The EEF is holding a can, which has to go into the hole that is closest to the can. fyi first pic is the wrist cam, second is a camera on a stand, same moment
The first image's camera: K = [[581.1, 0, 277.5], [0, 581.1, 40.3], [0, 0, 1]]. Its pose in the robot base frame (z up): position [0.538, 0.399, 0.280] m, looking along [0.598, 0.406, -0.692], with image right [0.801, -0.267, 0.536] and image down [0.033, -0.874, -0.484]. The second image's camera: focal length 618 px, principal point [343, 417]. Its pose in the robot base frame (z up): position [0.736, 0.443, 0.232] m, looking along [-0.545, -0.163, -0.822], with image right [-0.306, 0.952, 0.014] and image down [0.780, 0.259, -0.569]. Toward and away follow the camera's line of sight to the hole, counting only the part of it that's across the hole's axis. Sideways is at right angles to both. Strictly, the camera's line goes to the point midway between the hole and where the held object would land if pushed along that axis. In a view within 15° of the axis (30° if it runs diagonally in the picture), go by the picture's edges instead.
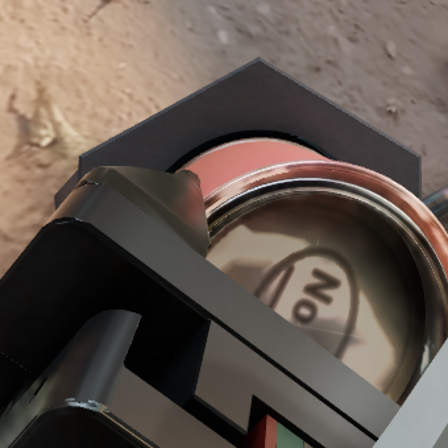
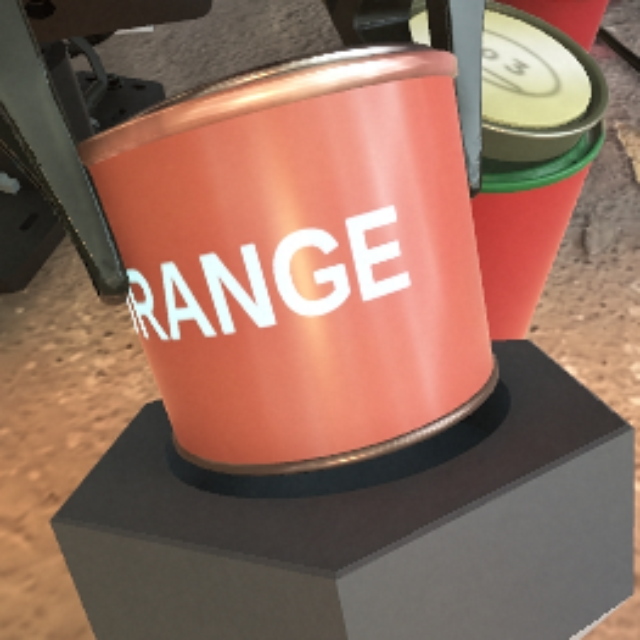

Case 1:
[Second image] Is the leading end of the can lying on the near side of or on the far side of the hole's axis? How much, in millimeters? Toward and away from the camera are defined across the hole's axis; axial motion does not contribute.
0.1 mm to the far side
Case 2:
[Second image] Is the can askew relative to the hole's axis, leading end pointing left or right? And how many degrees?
3° right
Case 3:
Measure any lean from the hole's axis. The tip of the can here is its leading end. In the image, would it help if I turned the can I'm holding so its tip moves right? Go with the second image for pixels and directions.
No
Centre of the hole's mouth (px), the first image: [256, 258]
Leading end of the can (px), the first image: [256, 261]
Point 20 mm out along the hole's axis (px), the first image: [264, 275]
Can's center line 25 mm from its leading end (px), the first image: [270, 286]
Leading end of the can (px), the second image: [333, 394]
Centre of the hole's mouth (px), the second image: [334, 411]
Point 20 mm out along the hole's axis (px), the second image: [319, 333]
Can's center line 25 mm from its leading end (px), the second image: [309, 296]
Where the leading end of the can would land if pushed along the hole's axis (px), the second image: [336, 410]
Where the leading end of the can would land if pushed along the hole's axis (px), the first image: [255, 257]
